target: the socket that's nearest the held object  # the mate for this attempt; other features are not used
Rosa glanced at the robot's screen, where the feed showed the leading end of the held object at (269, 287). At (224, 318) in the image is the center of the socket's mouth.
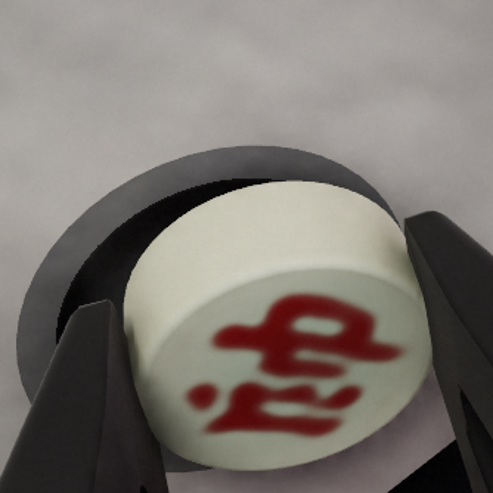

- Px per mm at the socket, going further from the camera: 8.0
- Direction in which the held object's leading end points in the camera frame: [-0.27, -0.57, 0.77]
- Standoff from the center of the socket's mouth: 4.0 mm
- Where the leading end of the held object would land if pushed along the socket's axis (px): (258, 262)
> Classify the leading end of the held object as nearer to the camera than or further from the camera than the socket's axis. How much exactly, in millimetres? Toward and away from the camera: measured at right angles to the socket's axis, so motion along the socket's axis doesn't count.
Nearer, 4.5 mm
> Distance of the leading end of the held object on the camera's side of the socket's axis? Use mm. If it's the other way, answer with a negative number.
4.5
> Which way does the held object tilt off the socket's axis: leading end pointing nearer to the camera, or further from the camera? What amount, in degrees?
Nearer, 5.9°
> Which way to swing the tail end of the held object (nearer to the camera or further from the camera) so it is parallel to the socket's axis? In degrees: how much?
Nearer, 5.9°
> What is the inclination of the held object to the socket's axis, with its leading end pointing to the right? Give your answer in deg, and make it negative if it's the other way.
7.9
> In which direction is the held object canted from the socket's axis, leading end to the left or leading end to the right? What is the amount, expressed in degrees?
Right, 7.9°
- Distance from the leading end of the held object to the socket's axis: 6.7 mm
